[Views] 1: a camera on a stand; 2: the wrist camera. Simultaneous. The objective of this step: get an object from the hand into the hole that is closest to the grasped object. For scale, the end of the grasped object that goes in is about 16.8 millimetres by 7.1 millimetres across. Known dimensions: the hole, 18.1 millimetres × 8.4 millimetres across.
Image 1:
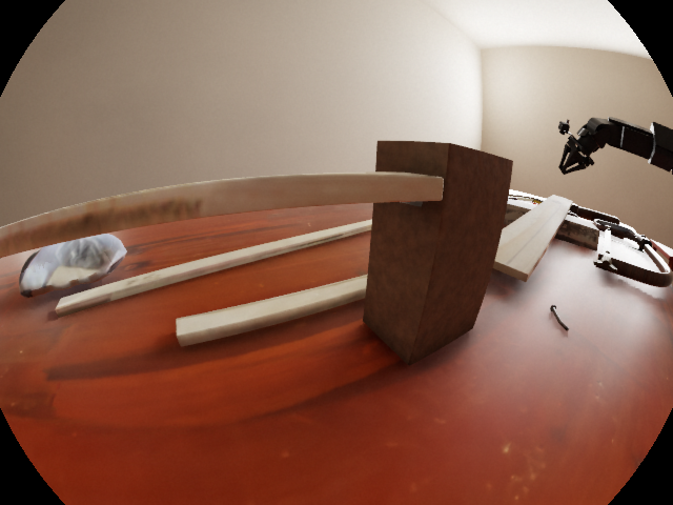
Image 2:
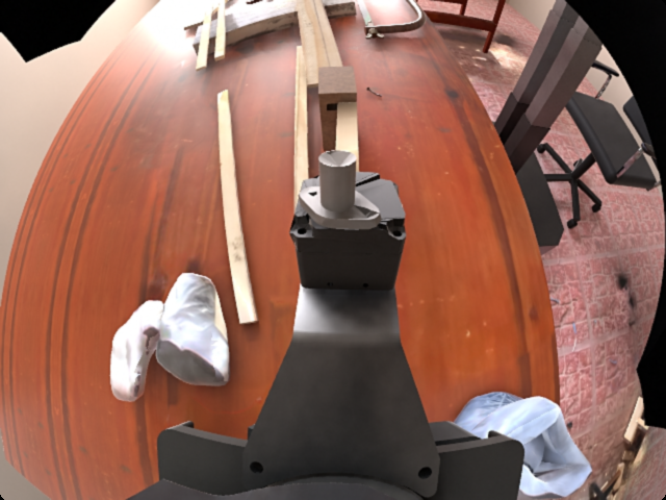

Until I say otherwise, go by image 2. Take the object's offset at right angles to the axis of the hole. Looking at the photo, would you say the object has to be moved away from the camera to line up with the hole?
Yes
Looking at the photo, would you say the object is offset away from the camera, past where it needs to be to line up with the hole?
No
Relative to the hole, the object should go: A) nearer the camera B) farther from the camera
B
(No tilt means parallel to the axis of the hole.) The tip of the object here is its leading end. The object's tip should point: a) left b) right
a
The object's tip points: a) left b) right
b
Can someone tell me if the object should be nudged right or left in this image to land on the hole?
It should be nudged left.
